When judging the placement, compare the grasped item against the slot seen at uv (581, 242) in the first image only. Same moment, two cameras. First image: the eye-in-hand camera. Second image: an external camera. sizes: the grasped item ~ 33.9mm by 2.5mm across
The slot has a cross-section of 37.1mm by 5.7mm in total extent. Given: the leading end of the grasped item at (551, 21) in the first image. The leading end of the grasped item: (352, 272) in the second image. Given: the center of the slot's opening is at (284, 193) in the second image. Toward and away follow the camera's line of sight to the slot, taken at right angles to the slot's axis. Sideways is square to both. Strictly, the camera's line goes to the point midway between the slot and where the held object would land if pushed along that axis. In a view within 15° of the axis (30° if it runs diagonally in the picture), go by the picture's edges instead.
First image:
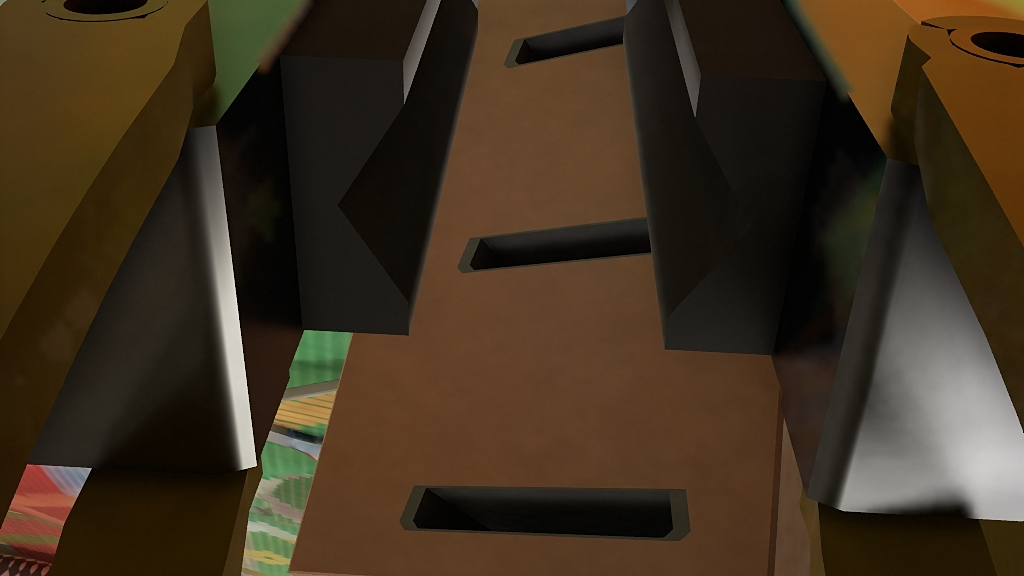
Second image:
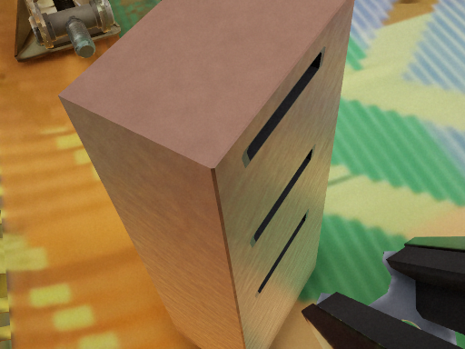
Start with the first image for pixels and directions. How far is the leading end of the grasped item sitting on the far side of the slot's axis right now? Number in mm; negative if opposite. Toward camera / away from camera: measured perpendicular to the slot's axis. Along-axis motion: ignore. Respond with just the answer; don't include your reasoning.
10
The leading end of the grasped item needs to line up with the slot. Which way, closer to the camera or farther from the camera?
Closer
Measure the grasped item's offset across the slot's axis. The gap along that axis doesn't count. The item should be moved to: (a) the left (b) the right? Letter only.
a
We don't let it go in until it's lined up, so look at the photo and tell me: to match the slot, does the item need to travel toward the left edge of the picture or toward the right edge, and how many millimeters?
Toward the left edge, 14 mm
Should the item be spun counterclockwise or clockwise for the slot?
Clockwise
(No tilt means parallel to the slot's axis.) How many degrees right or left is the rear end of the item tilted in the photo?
29° right.
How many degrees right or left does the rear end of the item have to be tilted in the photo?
29° left.
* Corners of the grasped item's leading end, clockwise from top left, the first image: (444, 10), (662, 20), (662, 31), (442, 22)
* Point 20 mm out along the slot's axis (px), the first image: (518, 164)
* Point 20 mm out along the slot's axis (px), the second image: (344, 222)
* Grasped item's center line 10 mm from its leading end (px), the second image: (372, 300)
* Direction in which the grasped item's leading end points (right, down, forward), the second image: [-0.52, -0.78, 0.34]
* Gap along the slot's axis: 27 mm
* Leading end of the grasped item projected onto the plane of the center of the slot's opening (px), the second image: (276, 233)
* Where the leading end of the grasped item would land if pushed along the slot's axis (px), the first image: (630, 143)
